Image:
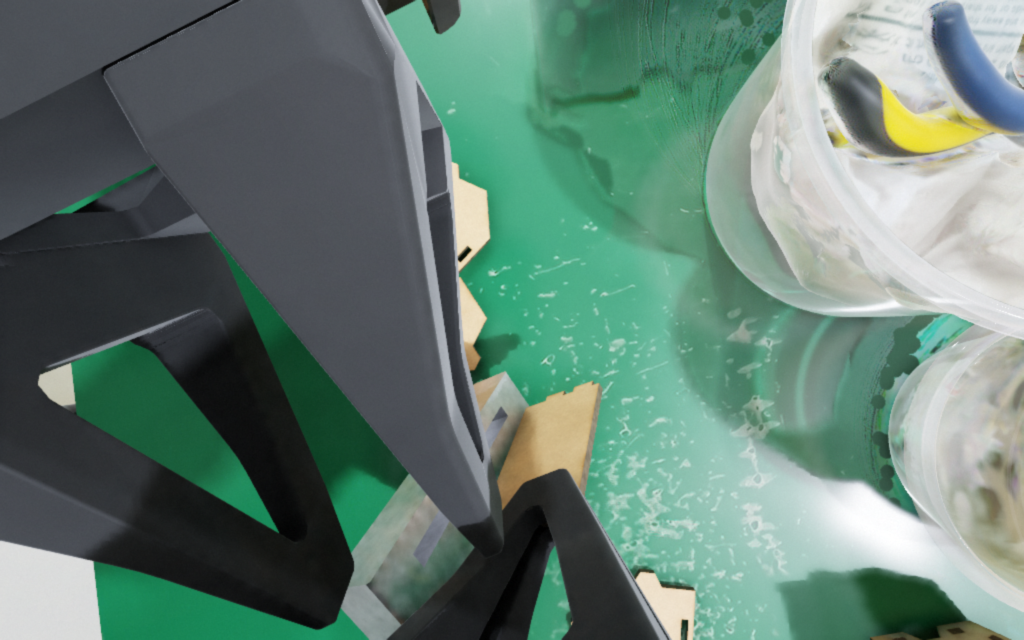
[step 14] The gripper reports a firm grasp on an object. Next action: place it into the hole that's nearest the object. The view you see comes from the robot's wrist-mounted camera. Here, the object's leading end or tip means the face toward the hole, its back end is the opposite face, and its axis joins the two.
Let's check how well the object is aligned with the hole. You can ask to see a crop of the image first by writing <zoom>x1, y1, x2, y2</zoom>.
<zoom>350, 340, 630, 620</zoom>
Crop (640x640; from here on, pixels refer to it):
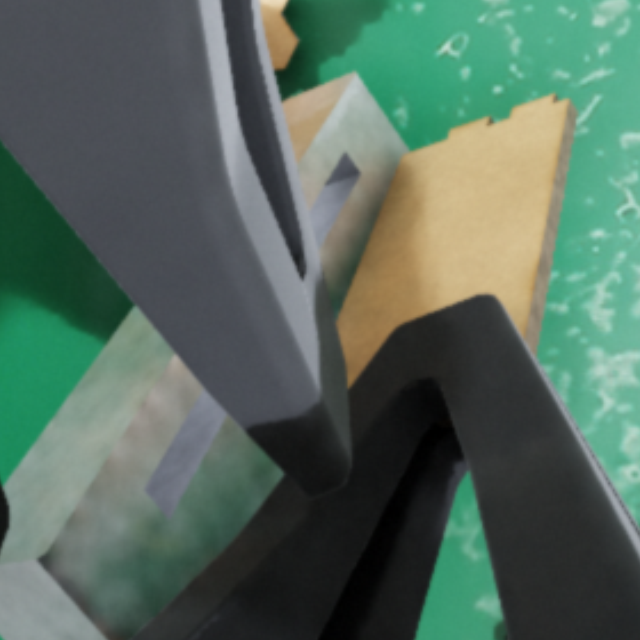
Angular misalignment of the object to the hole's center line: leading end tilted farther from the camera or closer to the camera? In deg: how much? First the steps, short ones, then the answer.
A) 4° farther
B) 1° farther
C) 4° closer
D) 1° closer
Leading end at [362, 274]
30 mm back along its center line: [545, 223]
If it were straight, that would be at [539, 225]
The difference has a component of 7.1 px farther from the camera
At about 3.5 px/mm, that's 7.1 / 3.5 = 2.0 mm
Its back end leans asin(2.0 / 30) = 4° that way, so its leading end points closer to the camera
Answer: C
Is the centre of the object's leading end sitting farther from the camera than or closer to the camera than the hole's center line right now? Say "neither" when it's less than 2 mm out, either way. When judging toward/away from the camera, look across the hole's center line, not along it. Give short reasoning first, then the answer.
Leading end at [362, 274], hole at [273, 301]
Gap along the axis ≈ 2.2 mm
Pushed straight in, it lands at [351, 278]
Its miss has a component of 80.9 px farther from the camera
Scale that way ≈ 4.64 px/mm
Offset = 80.9 / 4.64 = 17.4 mm
Answer: farther
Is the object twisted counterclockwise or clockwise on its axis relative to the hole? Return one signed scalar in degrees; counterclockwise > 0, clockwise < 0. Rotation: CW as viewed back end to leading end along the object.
2
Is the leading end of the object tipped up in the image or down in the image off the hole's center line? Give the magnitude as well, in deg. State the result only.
0°
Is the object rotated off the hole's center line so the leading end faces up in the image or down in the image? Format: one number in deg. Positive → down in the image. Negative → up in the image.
0
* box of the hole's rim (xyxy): [143, 150, 361, 520]
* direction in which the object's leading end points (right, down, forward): [-0.81, 0.37, 0.45]
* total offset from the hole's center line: 17.4 mm
